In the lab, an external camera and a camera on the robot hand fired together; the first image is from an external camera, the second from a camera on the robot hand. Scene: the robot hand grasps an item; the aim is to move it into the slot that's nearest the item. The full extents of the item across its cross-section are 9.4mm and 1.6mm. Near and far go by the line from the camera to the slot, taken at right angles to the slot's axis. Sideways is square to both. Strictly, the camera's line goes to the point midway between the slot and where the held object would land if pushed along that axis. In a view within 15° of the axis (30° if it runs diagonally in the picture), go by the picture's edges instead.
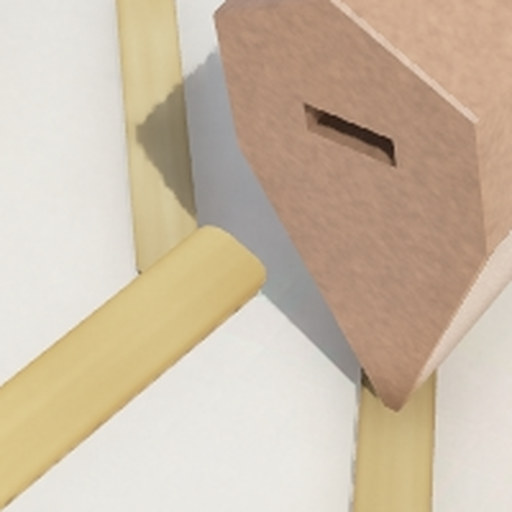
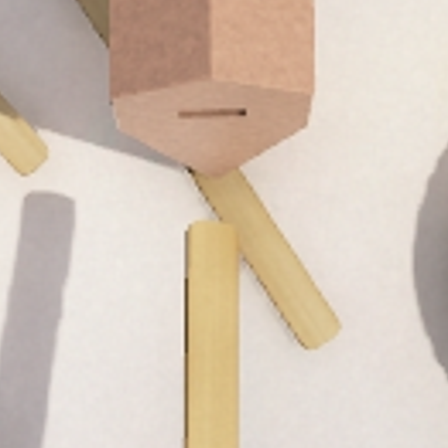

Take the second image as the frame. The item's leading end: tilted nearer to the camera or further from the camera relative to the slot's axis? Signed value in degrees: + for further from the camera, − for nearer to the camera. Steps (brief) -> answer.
If it were straight, the item would be seen about 78° from end-on
It's seen about 68° from end-on
Its rear end leans 78 - 68 = 10° nearer to the camera, so its leading end points further from the camera
Answer: 10
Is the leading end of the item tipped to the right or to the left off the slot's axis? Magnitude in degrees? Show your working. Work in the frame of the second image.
Leading end at [212, 222]
30 mm back along its center line: [211, 383]
If it were straight, that would be at [213, 389]
The difference has a component of 1.9 px to the left
At about 5.75 px/mm, that's 1.9 / 5.75 = 0.3 mm
Its rear end leans asin(0.3 / 30) = 1° that way, so its leading end points to the right
Answer: right, 1°
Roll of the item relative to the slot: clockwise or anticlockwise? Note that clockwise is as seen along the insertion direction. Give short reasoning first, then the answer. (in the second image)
Across its leading end, its midline runs from [188, 219] to [235, 226]
Matched to the slot, that would run from [187, 223] to [236, 222]
So it's rolled about 22° clockwise
Answer: clockwise
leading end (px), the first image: [241, 250]
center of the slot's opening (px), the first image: [349, 135]
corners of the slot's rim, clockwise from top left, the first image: [303, 102], [392, 139], [396, 168], [307, 130]
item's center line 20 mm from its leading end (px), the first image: [120, 349]
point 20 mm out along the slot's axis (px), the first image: [242, 250]
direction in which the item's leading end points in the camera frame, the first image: [0.61, -0.51, 0.61]
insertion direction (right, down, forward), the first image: [0.59, -0.64, 0.49]
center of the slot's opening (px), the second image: [212, 113]
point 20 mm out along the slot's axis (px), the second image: [213, 222]
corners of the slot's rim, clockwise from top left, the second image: [178, 110], [246, 109], [246, 116], [178, 117]
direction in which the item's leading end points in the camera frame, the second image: [0.02, -0.97, 0.26]
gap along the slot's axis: 20.0 mm
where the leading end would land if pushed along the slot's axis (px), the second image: [211, 113]
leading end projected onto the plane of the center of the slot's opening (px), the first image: [348, 134]
